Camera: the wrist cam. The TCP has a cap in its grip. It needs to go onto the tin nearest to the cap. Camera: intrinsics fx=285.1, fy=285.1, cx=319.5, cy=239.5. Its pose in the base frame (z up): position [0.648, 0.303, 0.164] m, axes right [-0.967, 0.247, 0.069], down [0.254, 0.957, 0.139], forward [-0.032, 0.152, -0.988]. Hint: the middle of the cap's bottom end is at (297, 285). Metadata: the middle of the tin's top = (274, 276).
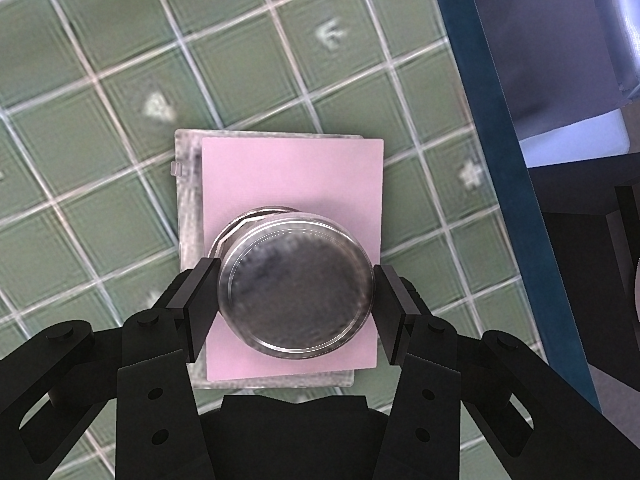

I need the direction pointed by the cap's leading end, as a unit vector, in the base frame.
[-0.05, -0.16, -0.99]
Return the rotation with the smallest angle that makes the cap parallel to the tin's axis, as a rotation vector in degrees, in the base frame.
[9, -3, 0]
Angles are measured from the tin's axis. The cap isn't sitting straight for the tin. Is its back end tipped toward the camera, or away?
Away
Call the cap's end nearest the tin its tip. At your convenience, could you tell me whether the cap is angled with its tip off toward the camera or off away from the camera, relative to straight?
Toward
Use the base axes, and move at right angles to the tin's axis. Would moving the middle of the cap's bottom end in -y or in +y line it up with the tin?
-y
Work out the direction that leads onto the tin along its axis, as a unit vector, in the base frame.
[0.00, 0.00, -1.00]
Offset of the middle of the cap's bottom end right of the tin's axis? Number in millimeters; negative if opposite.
11
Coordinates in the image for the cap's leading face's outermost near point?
(311, 213)
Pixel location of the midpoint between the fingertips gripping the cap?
(298, 280)
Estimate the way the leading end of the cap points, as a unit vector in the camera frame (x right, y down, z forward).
[-0.06, -0.30, 0.95]
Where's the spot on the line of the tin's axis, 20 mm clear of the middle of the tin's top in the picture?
(269, 289)
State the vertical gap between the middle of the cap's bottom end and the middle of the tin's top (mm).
9 mm
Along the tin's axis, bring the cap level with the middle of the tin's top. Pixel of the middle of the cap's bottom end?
(297, 280)
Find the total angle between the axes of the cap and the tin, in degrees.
9°
